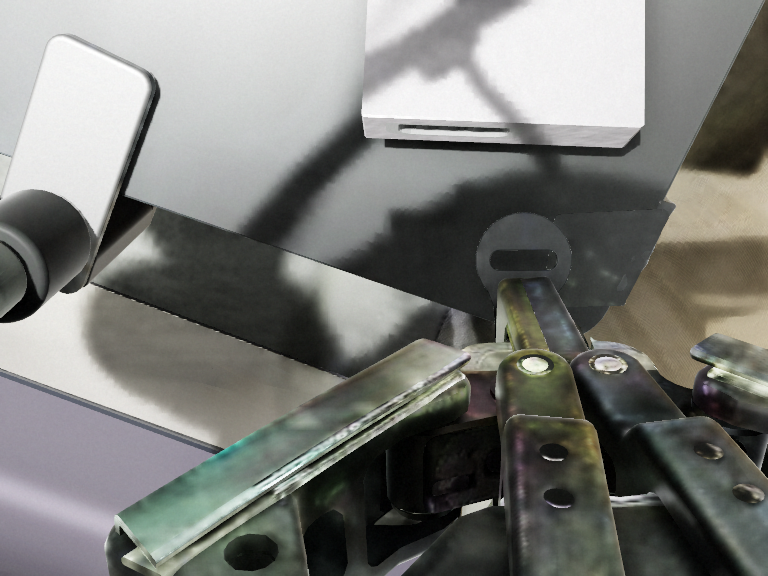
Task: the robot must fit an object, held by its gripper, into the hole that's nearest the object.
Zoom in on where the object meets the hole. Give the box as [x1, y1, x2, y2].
[348, 40, 768, 460]
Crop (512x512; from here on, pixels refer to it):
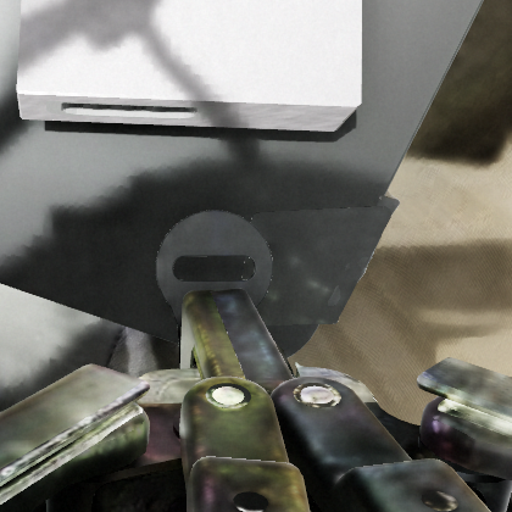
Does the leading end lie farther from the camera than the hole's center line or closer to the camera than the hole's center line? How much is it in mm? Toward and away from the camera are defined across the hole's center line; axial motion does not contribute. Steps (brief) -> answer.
Leading end at (213, 209), hole at (128, 111)
Gap along the axis ≈ 20.8 mm
Pushed straight in, it lands at (216, 100)
Its miss has a component of 11.5 px closer to the camera
Scale that way ≈ 1.75 px/mm
Offset = 11.5 / 1.75 = 6.6 mm
So: Closer, 6.6 mm
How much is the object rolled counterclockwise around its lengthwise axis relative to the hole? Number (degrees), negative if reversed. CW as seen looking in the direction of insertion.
+5
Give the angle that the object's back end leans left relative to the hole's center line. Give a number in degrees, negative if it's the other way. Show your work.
Leading end at (213, 209)
10 mm back along its center line: (213, 264)
If it were straight, that would be at (212, 263)
The difference has a component of 1.8 px right
At about 5.57 px/mm, that's 1.8 / 5.57 = 0.3 mm
Its back end leans asin(0.3 / 10) = 2° that way, so its leading end points left
So: -2
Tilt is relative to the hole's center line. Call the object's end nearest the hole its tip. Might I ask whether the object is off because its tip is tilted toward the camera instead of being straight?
Yes
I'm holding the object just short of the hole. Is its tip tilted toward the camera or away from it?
Toward the camera.
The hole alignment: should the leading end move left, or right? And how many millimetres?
Left, 16.5 mm
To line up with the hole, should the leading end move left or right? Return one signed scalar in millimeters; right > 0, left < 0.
-16.5
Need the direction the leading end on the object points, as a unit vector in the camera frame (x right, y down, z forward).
[0.00, -1.00, 0.00]
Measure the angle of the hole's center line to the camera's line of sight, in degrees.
71°
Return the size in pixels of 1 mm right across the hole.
5.2
